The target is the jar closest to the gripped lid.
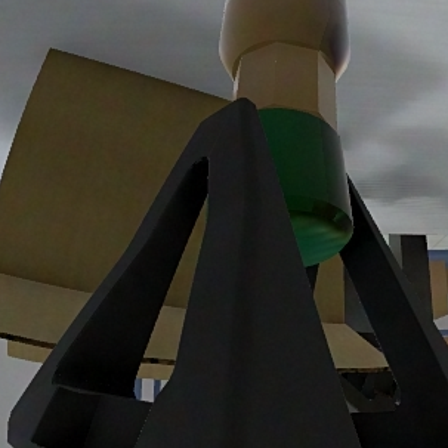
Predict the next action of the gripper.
Swing the gripped lid's tail end 3 deg left and 8 deg away from the camera, pivoting on its leading end. Then slide it straight on.
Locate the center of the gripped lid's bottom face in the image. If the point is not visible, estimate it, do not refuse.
(276, 154)
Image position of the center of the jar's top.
(281, 137)
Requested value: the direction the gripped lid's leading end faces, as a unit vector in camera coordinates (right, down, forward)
[-0.07, -0.82, 0.56]
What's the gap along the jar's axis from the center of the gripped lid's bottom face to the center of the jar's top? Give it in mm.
5.1 mm
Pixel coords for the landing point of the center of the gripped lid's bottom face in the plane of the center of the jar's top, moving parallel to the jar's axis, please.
(277, 136)
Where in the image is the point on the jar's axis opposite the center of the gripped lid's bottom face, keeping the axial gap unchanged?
(280, 155)
